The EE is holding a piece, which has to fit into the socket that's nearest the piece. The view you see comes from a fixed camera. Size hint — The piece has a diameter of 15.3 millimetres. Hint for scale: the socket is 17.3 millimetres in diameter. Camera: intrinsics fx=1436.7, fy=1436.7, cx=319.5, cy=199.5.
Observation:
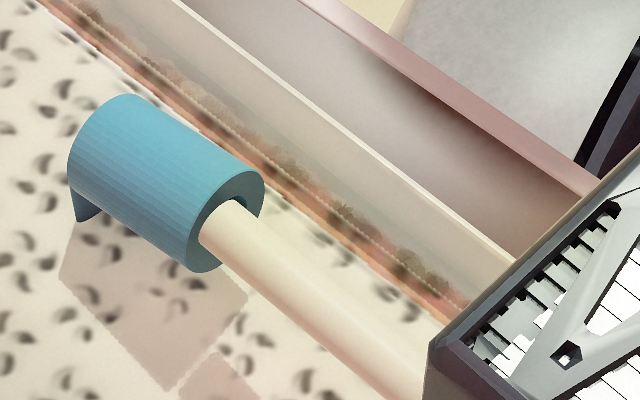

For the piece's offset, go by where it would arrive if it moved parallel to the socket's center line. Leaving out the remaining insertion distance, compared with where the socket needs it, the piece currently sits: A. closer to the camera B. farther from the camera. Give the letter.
A
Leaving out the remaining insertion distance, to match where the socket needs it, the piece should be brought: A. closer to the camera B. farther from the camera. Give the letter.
B
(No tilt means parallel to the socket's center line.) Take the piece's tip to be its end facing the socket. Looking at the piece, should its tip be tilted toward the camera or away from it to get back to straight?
away
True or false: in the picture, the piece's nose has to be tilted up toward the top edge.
False
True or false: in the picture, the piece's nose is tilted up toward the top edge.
True
